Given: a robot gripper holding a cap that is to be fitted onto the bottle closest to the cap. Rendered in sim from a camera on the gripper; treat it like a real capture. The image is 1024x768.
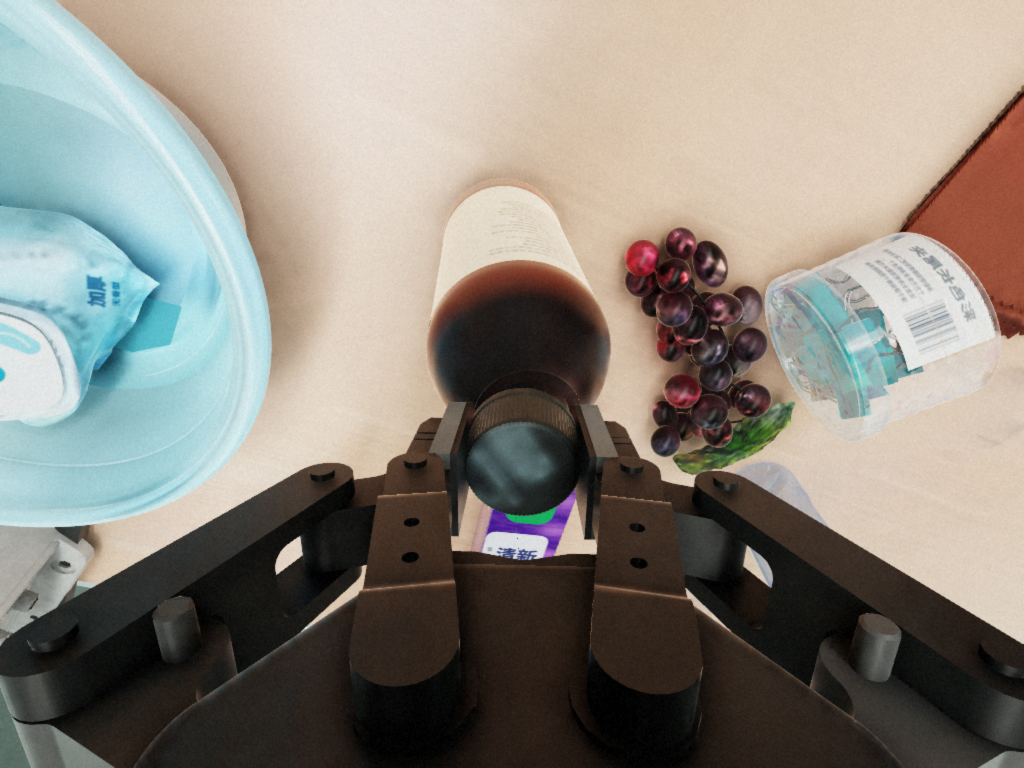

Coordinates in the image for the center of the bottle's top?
[527, 416]
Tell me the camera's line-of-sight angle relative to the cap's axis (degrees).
31.2 deg
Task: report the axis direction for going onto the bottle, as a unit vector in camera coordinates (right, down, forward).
[-0.06, -0.55, 0.83]
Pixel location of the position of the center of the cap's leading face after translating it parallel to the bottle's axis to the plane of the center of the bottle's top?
[520, 416]
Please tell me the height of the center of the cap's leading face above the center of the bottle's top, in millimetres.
9 mm
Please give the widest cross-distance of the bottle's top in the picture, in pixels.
107 px
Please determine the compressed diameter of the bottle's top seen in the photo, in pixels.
85 px
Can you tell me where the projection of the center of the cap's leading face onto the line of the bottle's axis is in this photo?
[530, 436]
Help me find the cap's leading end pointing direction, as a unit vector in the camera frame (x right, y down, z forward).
[0.02, -0.43, 0.90]
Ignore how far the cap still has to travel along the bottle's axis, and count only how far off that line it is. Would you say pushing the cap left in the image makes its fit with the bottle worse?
Yes
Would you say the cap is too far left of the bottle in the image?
Yes
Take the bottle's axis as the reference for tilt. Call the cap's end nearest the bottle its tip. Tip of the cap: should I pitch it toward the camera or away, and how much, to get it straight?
Toward, 8.4°
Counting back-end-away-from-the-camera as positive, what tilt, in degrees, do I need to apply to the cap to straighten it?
8.4 degrees
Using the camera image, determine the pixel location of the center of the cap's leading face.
[522, 436]
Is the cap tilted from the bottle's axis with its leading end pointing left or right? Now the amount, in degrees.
right, 3.9 deg
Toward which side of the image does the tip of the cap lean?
Right
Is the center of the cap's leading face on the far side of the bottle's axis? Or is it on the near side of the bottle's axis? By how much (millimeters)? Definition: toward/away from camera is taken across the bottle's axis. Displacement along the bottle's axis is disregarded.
0 mm
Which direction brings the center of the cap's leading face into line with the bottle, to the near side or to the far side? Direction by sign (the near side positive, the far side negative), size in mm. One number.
0
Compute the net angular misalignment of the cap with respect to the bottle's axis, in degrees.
9.2 deg
